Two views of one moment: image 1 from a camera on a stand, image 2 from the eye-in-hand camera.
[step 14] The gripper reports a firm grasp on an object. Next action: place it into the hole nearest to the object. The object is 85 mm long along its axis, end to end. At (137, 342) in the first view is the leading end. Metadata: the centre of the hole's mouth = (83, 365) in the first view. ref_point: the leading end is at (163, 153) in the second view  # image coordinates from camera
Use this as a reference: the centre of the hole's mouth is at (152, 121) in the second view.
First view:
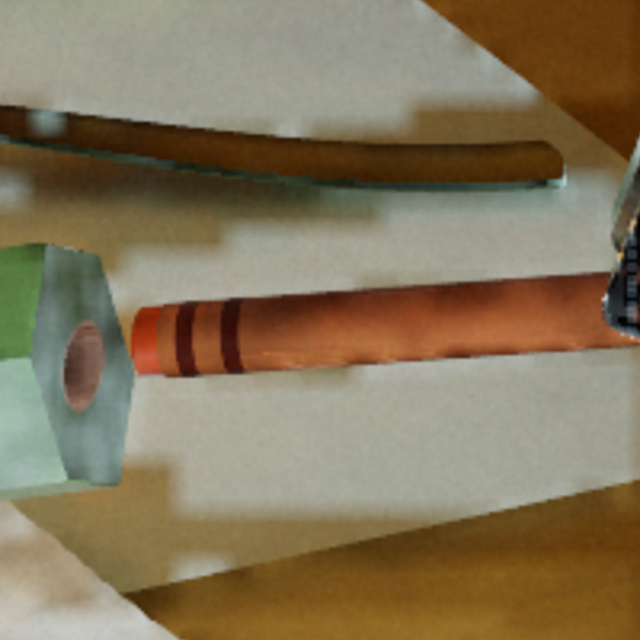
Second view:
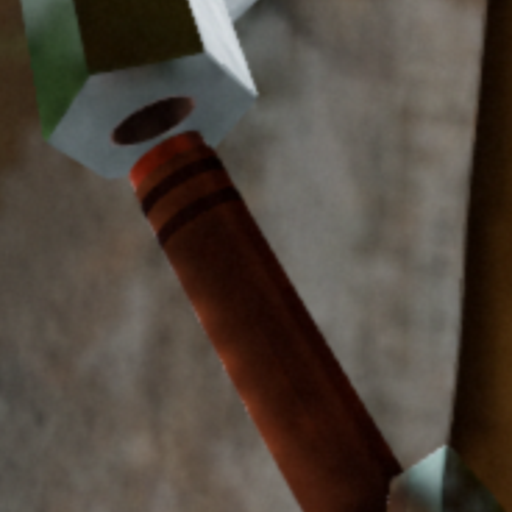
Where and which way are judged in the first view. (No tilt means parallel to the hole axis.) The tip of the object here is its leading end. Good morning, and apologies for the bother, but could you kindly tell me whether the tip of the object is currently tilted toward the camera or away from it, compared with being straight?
Toward
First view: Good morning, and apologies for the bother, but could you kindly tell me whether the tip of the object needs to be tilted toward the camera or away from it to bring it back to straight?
Away
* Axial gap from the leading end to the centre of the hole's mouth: 7 mm
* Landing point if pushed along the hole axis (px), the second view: (152, 114)
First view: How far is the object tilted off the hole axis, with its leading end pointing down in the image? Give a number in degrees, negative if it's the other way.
-3
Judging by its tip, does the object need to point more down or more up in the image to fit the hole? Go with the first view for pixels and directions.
down
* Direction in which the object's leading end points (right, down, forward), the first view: [-0.97, 0.06, 0.24]
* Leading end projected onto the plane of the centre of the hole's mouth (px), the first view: (82, 350)
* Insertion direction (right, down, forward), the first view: [-0.89, 0.11, 0.43]
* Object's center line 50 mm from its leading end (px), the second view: (350, 490)
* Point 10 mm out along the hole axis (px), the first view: (167, 354)
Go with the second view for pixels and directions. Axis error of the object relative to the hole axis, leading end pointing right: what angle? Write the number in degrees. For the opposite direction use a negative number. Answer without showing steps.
-12
